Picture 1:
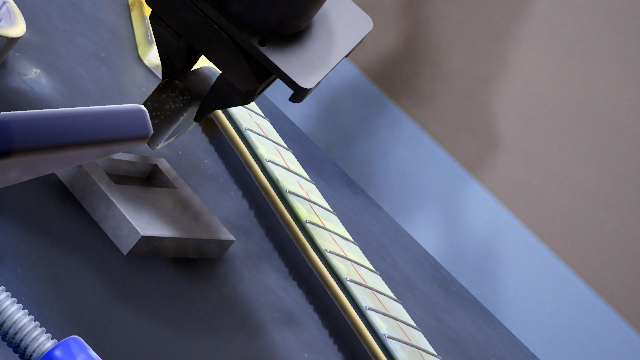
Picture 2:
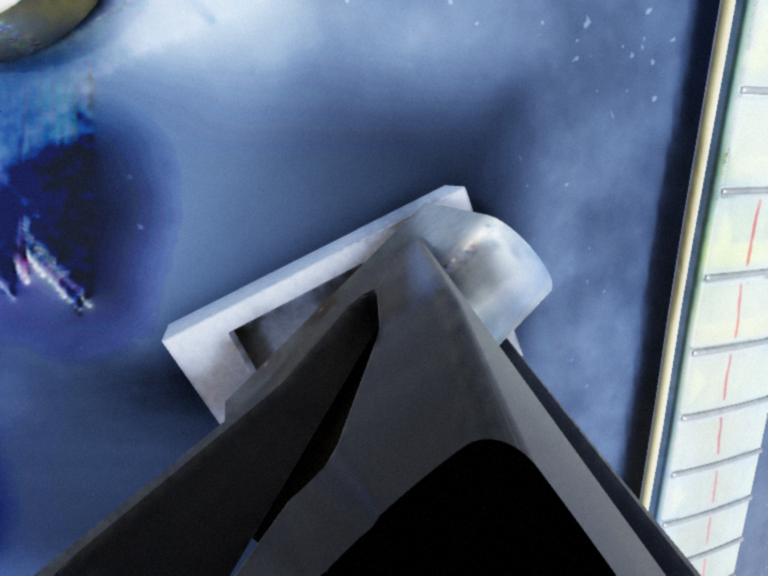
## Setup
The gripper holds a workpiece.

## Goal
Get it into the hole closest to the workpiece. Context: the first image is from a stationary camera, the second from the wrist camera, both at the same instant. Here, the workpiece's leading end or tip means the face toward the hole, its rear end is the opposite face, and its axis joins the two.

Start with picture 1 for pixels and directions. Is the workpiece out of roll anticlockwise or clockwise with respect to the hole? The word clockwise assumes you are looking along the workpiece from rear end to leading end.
Anticlockwise
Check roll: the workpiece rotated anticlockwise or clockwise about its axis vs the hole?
Anticlockwise
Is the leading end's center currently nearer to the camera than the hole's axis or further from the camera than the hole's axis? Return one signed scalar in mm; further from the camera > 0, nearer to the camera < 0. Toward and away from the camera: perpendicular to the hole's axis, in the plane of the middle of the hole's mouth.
0
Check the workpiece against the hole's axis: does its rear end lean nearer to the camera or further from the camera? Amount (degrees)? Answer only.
Nearer, 1 degree
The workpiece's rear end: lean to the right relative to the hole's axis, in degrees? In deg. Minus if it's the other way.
0
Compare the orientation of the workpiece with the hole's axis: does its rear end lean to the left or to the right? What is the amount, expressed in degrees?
0 degrees
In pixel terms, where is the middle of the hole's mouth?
(136, 173)
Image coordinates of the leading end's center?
(158, 129)
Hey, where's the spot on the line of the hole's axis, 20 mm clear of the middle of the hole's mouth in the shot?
(160, 145)
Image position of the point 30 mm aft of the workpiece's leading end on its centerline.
(195, 86)
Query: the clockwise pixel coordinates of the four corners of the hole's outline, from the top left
(89, 155), (156, 164), (180, 190), (114, 184)
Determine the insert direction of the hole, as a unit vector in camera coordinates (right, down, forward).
[-0.64, 0.72, 0.25]
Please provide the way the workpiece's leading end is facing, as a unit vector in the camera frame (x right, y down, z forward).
[-0.64, 0.72, 0.27]
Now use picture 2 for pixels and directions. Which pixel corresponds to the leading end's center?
(354, 328)
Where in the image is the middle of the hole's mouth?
(346, 309)
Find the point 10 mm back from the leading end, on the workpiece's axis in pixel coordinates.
(365, 344)
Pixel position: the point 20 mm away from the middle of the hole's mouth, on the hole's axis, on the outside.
(365, 332)
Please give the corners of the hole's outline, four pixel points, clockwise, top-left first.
(225, 334), (428, 228), (451, 288), (262, 393)
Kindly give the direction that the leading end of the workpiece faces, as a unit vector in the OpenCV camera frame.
[-0.31, -0.26, 0.92]
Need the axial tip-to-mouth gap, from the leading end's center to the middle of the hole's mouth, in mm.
26 mm
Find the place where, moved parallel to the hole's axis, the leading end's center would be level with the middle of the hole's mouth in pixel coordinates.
(331, 298)
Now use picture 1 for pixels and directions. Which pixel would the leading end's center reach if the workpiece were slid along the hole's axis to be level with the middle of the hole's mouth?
(127, 166)
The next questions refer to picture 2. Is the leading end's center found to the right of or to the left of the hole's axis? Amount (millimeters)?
Left, 5 mm
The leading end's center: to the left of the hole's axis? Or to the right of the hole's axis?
Left
